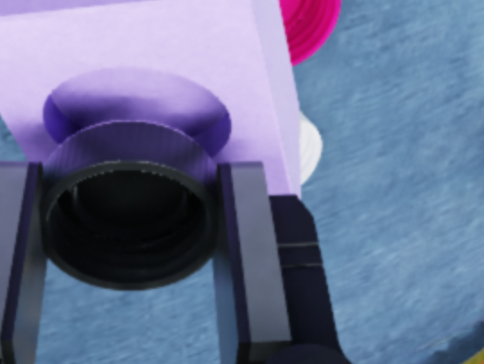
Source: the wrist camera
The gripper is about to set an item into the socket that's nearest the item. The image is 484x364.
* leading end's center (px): [130, 185]
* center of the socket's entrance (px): [136, 125]
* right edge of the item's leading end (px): [219, 190]
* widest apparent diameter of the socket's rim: 189 px
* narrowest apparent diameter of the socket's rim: 106 px
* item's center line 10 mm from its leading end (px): [129, 229]
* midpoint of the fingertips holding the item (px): [129, 232]
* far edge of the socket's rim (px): [131, 173]
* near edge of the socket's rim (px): [142, 67]
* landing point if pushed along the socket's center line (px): [133, 156]
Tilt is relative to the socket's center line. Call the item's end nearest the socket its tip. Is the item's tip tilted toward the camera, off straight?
No.
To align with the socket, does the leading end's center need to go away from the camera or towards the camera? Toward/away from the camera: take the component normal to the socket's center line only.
towards
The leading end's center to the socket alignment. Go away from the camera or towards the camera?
towards
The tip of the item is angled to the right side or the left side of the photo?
It is angled to the left side.
